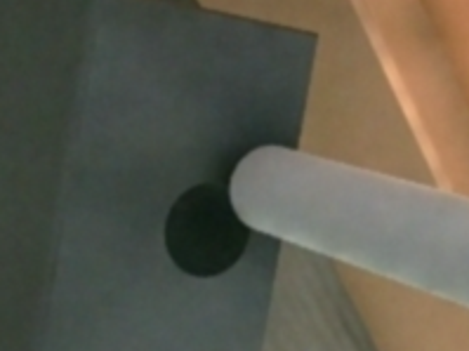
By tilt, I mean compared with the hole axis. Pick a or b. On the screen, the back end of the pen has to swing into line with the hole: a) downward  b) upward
b
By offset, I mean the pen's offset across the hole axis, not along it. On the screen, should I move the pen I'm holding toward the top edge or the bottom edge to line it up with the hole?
bottom
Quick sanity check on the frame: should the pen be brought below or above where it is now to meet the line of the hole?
Below
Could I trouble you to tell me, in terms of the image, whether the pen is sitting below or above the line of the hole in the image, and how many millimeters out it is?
Above, 6.7 mm
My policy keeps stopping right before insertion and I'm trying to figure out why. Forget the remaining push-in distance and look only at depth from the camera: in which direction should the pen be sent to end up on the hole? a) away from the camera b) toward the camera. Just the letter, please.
b
